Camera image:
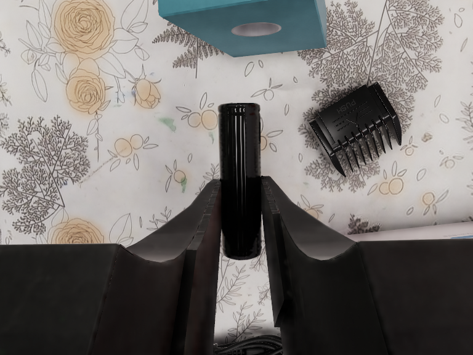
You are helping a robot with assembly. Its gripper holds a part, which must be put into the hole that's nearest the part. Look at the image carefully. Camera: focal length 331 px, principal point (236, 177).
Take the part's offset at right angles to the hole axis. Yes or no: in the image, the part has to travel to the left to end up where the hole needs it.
No
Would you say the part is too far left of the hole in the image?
Yes
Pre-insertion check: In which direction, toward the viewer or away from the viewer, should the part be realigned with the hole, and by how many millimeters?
Away from the viewer, 15.4 mm
